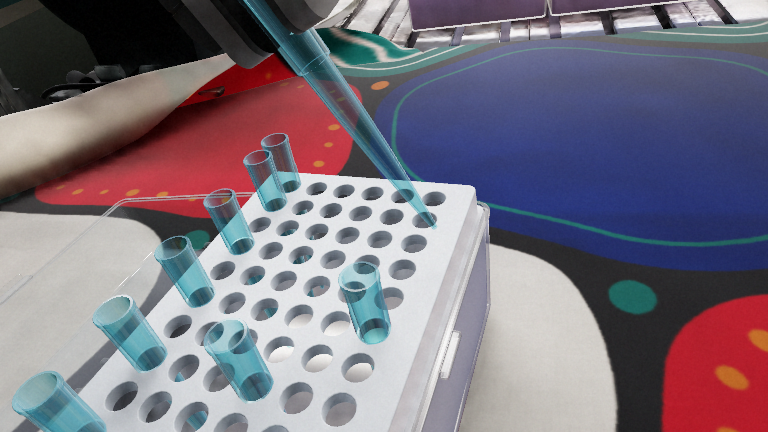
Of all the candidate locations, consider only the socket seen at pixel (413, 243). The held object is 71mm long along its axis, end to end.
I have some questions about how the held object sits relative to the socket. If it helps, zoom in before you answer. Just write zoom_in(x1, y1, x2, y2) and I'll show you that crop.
zoom_in(330, 130, 520, 320)
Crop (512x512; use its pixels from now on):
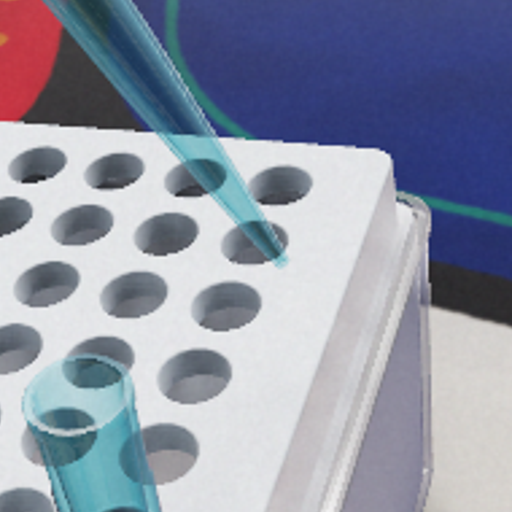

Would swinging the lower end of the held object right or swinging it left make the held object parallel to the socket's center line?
Left

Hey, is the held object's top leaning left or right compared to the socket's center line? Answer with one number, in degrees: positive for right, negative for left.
-24

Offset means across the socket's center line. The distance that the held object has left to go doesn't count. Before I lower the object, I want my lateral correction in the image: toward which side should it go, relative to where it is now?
The left.

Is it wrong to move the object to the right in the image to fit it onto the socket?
Yes

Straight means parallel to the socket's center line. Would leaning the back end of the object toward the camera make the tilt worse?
No

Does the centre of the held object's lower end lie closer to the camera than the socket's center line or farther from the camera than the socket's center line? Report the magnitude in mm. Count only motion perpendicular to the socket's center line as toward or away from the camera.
Closer, 5.6 mm
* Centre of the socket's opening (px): (225, 305)
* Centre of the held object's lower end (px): (283, 263)
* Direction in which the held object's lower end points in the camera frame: [0.55, 0.68, 0.48]
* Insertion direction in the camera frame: [0.17, 0.77, 0.61]
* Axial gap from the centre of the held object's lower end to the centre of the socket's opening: 9.2 mm
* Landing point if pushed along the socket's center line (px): (292, 331)
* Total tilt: 24°
